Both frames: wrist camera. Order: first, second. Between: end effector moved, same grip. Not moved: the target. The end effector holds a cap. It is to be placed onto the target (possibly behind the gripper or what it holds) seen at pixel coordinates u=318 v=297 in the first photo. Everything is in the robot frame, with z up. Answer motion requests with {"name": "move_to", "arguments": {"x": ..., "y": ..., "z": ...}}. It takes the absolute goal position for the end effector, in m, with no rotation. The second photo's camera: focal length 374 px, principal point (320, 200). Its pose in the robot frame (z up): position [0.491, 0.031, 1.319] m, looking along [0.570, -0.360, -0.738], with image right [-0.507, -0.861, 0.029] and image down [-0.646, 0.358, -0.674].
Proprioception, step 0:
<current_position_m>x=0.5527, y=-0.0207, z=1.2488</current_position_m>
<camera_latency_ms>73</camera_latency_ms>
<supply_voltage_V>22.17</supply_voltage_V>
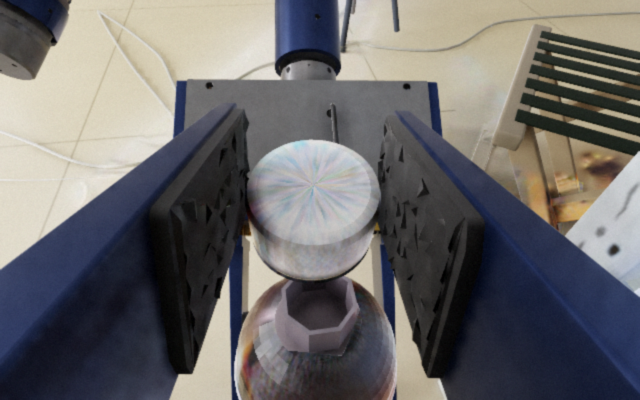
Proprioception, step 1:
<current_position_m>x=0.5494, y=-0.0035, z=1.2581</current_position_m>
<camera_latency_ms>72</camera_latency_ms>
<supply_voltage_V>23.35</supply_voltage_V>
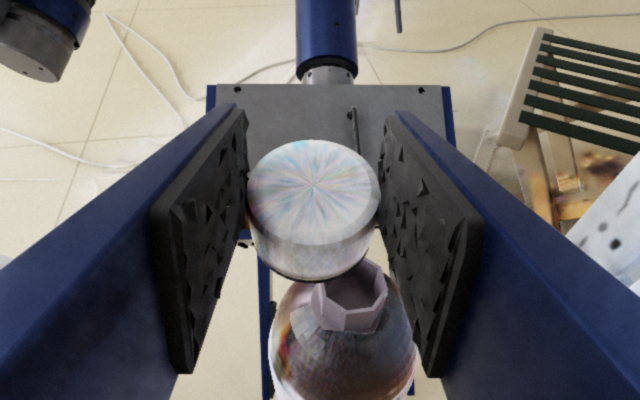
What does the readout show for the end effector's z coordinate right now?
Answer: 1.2581
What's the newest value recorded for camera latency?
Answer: 72 ms
